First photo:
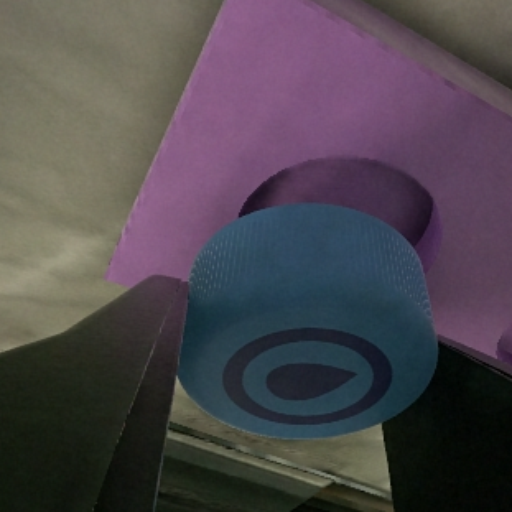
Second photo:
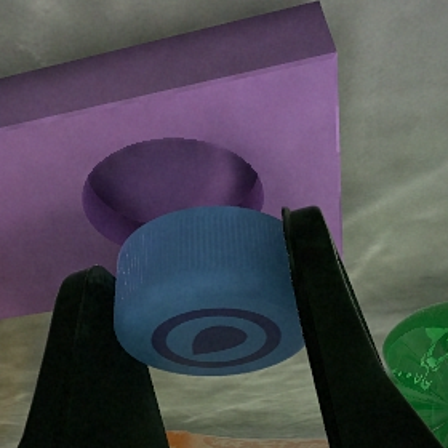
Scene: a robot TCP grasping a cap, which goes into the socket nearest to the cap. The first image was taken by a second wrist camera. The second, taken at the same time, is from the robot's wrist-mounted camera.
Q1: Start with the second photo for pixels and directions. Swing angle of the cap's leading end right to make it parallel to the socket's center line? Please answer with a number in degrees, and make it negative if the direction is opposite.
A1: -1

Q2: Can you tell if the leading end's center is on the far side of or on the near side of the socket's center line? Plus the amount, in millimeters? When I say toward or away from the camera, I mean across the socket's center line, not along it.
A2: 0 mm

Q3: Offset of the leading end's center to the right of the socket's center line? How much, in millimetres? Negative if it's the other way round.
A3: 7
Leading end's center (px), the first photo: [308, 293]
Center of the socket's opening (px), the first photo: [339, 244]
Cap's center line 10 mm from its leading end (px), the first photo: [308, 353]
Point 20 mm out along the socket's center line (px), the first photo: [346, 339]
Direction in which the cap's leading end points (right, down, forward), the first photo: [-0.06, -0.64, 0.76]
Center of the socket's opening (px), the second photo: [173, 205]
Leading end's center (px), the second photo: [212, 267]
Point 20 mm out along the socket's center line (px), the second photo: [174, 295]
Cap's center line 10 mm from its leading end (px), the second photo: [214, 318]
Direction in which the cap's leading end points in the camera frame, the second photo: [-0.01, -0.78, 0.63]
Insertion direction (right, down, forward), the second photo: [-0.02, -0.79, 0.61]
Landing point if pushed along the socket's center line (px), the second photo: [207, 202]
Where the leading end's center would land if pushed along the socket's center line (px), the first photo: [307, 226]
